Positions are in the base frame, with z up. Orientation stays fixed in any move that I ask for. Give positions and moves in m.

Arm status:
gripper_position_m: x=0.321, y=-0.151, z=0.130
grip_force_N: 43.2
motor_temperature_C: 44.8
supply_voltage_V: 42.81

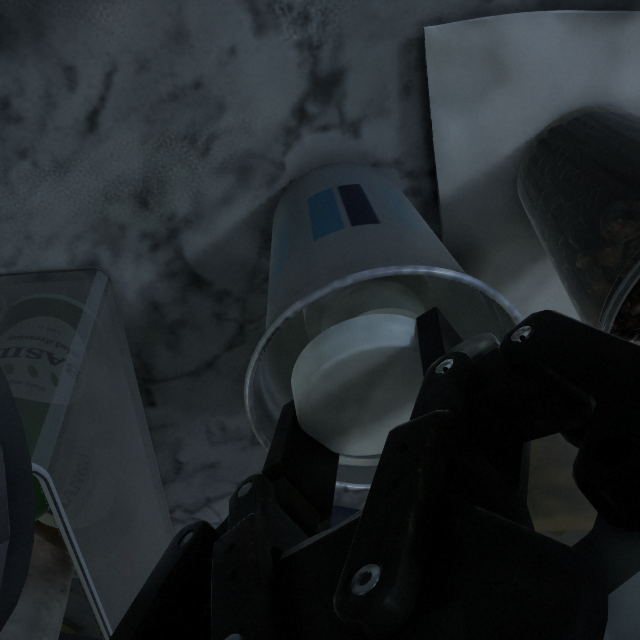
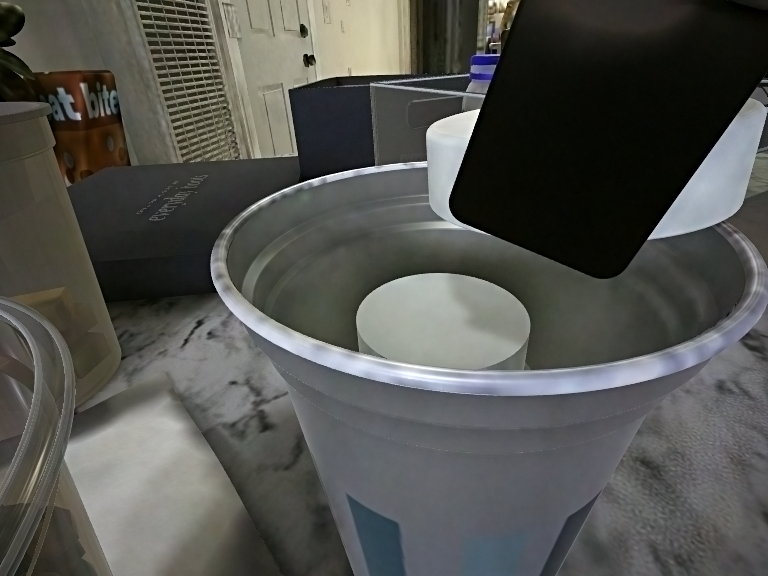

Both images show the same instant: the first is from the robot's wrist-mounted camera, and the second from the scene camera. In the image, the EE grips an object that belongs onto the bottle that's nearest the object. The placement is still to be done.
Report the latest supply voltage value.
42.81 V
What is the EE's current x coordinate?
0.321
